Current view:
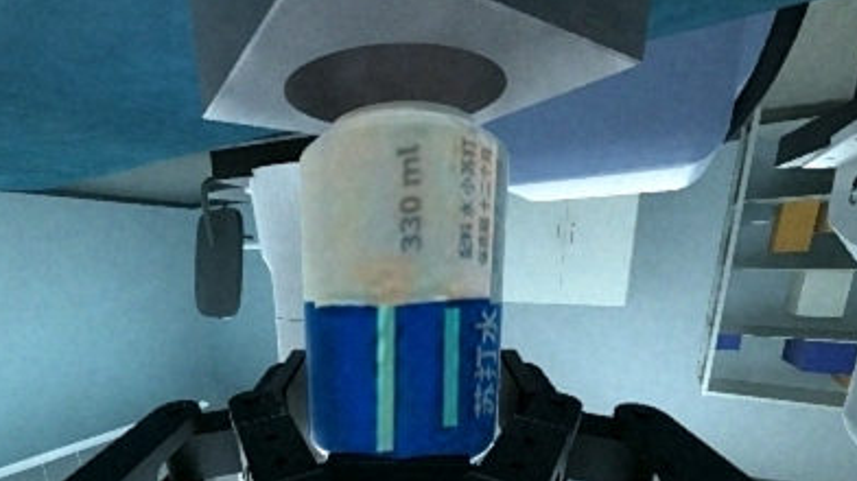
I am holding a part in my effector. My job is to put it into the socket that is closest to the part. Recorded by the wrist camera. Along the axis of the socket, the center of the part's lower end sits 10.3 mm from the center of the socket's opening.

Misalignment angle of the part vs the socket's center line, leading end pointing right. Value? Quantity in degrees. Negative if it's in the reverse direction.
1
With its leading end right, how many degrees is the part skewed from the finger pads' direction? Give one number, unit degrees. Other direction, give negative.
0
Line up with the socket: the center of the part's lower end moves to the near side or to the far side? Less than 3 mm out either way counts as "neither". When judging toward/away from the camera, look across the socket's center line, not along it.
neither
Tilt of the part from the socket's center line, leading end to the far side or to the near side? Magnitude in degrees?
5 degrees to the far side
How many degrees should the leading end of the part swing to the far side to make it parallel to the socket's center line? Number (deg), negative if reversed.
-5
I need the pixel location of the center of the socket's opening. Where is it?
[394, 96]
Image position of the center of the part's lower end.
[402, 134]
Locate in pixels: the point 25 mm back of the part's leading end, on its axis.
[402, 216]
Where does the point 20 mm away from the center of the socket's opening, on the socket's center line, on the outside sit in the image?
[394, 166]
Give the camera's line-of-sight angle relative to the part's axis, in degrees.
71
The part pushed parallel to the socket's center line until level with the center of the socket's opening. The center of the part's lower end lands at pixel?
[402, 97]
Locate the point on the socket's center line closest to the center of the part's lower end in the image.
[394, 133]
